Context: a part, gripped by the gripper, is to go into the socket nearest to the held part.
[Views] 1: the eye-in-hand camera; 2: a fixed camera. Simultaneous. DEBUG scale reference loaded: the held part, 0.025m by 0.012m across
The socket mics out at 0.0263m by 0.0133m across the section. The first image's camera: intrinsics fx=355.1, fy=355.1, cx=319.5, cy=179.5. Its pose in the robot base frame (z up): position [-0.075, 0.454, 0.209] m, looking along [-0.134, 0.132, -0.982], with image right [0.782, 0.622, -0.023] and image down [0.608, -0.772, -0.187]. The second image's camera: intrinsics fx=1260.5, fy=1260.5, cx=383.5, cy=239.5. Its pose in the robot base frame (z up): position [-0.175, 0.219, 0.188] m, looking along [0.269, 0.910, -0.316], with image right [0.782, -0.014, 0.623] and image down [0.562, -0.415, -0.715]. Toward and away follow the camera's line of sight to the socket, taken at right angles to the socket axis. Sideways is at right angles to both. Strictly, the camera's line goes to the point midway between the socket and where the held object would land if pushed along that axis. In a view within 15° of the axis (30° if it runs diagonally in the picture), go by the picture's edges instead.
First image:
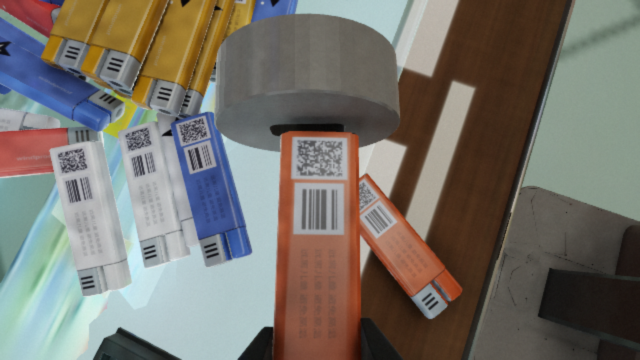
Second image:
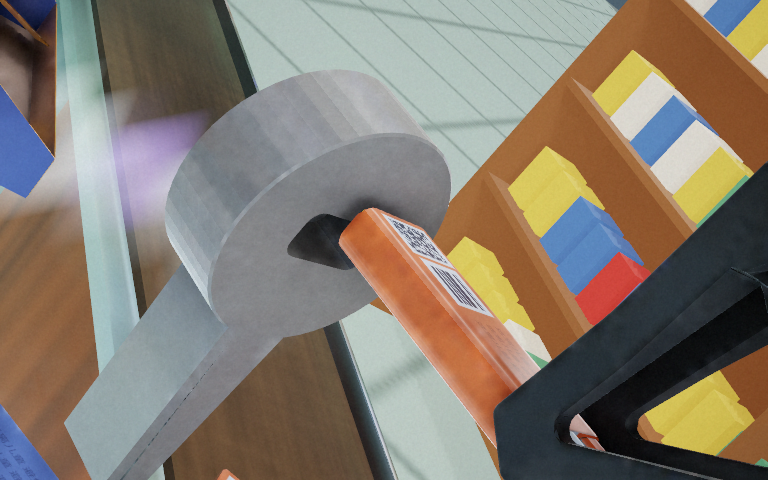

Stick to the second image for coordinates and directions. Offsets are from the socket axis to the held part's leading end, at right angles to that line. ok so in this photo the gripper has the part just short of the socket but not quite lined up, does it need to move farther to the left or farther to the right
farther to the left

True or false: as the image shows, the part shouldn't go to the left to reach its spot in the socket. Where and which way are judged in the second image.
False

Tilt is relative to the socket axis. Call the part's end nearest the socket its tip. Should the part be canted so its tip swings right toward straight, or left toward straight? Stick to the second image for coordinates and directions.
Right

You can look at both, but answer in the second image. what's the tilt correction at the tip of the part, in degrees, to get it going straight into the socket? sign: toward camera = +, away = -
+2°

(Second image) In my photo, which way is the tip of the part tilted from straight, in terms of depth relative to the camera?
Away from the camera

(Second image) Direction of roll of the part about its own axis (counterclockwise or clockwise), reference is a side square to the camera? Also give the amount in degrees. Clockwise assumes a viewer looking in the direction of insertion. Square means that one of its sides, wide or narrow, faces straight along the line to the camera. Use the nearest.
counterclockwise, 18°

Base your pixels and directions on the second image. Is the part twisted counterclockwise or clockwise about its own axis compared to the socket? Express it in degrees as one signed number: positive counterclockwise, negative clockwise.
-3

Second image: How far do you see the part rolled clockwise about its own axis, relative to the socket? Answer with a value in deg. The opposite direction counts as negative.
3
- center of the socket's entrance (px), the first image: [307, 130]
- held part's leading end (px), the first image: [319, 137]
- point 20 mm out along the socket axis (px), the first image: [308, 186]
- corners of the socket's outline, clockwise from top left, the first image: [267, 124], [346, 123], [344, 135], [273, 136]
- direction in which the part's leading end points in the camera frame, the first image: [0.01, -0.97, 0.23]
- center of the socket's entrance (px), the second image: [335, 242]
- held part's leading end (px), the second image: [381, 235]
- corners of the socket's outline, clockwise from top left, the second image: [317, 210], [387, 232], [352, 272], [280, 253]
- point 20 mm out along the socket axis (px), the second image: [379, 304]
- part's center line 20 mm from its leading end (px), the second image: [428, 294]
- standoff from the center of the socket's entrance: 5 mm
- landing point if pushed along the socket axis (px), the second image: [369, 220]
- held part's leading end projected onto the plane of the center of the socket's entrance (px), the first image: [319, 121]
